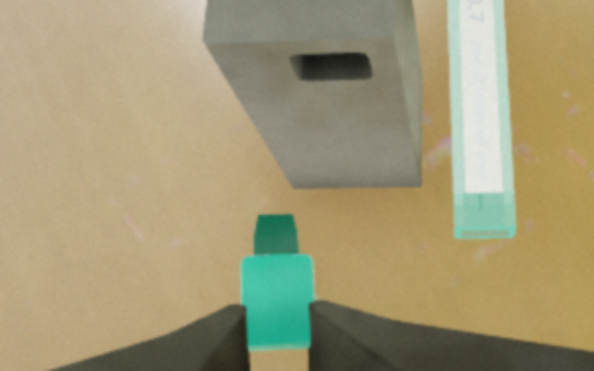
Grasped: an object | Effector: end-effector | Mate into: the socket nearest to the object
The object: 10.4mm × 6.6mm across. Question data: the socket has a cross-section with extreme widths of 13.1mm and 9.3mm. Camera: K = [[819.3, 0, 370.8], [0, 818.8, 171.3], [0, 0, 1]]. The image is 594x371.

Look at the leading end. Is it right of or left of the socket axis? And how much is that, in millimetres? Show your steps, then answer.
Leading end at (275, 216), socket at (331, 67)
Gap along the axis ≈ 27.3 mm
Pushed straight in, it lands at (287, 56)
Its miss has a component of 44.9 px left
Scale that way ≈ 6.13 px/mm
Offset = 44.9 / 6.13 = 7.3 mm
Answer: left, 7.3 mm
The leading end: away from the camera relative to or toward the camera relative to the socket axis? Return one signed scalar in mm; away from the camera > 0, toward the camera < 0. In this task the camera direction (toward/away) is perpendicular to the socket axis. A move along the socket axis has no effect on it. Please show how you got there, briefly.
Leading end at (275, 216), socket at (331, 67)
Gap along the axis ≈ 27.3 mm
Pushed straight in, it lands at (287, 56)
Its miss has a component of 7.8 px toward the camera
Scale that way ≈ 2.95 px/mm
Offset = 7.8 / 2.95 = 2.6 mm
Answer: -2.6
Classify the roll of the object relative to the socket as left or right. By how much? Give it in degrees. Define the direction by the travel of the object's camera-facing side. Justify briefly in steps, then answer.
Across its leading end, its midline runs from (255, 217) to (294, 216)
Matched to the socket, that would run from (256, 218) to (294, 214)
So it's rolled about 13° right
Answer: right, 13°
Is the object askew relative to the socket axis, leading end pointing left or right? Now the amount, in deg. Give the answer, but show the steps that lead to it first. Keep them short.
Leading end at (275, 216)
10 mm back along its center line: (277, 281)
If it were straight, that would be at (270, 282)
The difference has a component of 6.7 px right
At about 6.92 px/mm, that's 6.7 / 6.92 = 1.0 mm
Its tail end leans asin(1.0 / 10) = 6° that way, so its leading end points left
Answer: left, 6°
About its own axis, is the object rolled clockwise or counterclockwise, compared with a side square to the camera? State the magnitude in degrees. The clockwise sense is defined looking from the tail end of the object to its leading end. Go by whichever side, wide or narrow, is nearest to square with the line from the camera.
clockwise, 1°
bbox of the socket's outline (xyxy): [287, 52, 374, 81]
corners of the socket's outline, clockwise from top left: (287, 54), (367, 52), (374, 79), (298, 81)
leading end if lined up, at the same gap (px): (323, 224)
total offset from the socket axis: 7.8 mm
